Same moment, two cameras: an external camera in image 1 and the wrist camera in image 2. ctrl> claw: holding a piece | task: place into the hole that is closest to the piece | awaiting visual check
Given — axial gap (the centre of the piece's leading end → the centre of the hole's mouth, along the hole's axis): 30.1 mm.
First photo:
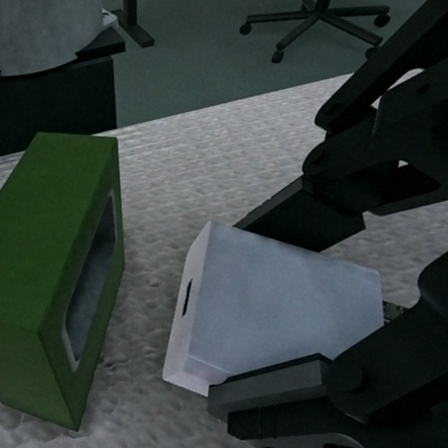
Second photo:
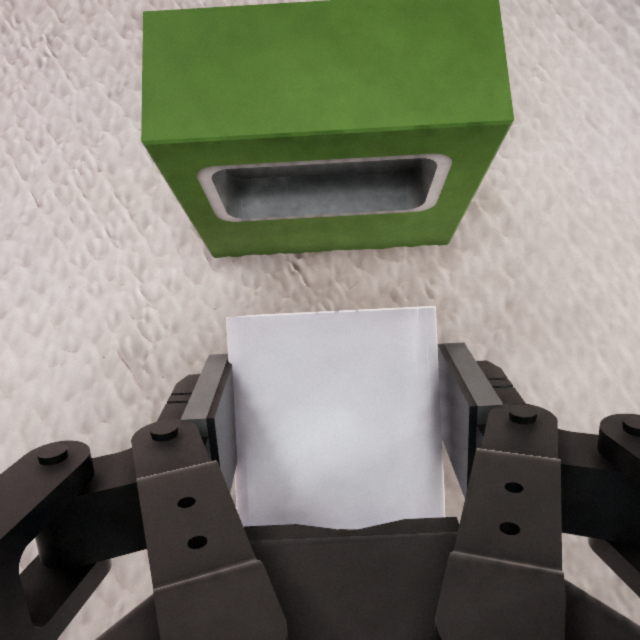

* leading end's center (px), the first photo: x=186, y=297
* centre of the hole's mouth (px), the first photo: x=95, y=273
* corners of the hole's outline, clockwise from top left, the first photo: x=111, y=189, x=115, y=243, x=76, y=366, x=63, y=319
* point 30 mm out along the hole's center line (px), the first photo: x=187, y=292
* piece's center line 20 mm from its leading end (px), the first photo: x=250, y=319
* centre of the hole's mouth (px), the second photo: x=325, y=191
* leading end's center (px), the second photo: x=334, y=311
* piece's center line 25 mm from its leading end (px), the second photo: x=339, y=412
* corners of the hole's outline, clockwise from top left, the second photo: x=207, y=170, x=440, y=157, x=422, y=208, x=229, y=219
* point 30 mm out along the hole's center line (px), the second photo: x=331, y=307
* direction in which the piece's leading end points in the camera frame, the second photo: [-0.05, -1.00, -0.03]
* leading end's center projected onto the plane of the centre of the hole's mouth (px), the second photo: x=327, y=197
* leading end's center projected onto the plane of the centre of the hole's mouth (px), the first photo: x=96, y=279
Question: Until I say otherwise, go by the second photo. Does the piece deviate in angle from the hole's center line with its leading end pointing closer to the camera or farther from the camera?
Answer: closer
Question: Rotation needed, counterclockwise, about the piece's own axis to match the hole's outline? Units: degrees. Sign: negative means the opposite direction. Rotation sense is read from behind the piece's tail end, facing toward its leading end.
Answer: -10
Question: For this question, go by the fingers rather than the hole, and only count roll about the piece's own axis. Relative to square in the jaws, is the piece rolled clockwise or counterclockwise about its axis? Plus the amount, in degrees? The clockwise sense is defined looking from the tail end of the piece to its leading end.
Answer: 10° counterclockwise
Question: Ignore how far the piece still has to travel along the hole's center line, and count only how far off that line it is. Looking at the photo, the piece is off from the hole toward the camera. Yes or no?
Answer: No
